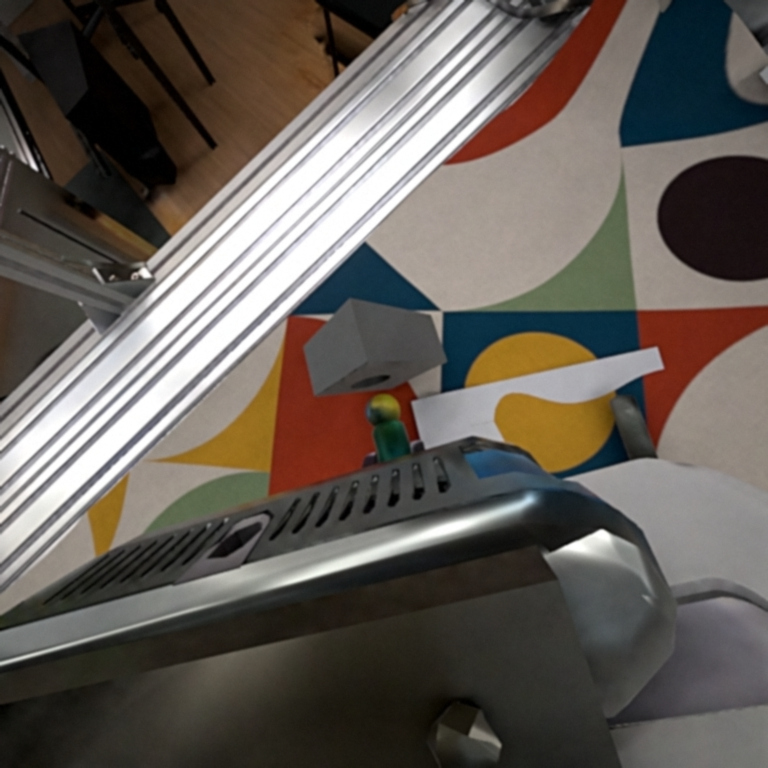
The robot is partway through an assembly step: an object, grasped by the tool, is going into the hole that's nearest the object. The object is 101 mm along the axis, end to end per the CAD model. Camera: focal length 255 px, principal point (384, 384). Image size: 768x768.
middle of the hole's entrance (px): (370, 382)
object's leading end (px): (378, 395)
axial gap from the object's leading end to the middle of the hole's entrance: 11.3 mm
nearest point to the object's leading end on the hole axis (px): (374, 396)
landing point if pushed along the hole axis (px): (374, 381)
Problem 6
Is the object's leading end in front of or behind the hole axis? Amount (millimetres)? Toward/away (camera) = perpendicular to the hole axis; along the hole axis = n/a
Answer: Can't tell exactly from this view: somewhere between 1.0 mm in front and 14.0 mm behind. A closer look or another angle would help.
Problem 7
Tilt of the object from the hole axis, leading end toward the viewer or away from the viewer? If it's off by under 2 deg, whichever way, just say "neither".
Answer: away
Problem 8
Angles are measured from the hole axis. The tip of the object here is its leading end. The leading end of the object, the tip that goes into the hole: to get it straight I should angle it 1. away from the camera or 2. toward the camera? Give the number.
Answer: 2
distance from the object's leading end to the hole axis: 2.8 mm
